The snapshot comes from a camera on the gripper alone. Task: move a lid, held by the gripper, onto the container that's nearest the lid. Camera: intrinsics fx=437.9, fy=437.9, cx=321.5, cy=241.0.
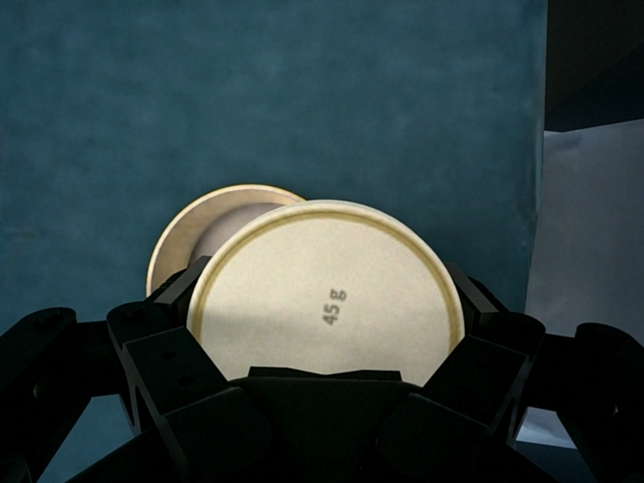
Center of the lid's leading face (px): (325, 329)
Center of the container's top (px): (249, 288)
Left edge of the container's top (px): (145, 288)
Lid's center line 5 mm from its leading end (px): (325, 336)
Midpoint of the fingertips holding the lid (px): (326, 280)

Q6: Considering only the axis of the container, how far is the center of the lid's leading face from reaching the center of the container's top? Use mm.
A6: Can't tell exactly when looking along the axis: probably 14 to 31 mm. A side view would settle it.
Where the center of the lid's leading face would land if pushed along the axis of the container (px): (327, 320)
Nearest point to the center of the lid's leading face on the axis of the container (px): (234, 292)

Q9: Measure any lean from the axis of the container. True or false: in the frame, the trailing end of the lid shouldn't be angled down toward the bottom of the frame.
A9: True

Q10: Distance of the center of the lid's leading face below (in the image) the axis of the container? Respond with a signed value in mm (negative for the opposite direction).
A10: 10

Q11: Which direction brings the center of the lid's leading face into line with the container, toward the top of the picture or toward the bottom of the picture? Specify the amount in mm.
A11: Up, 10 mm
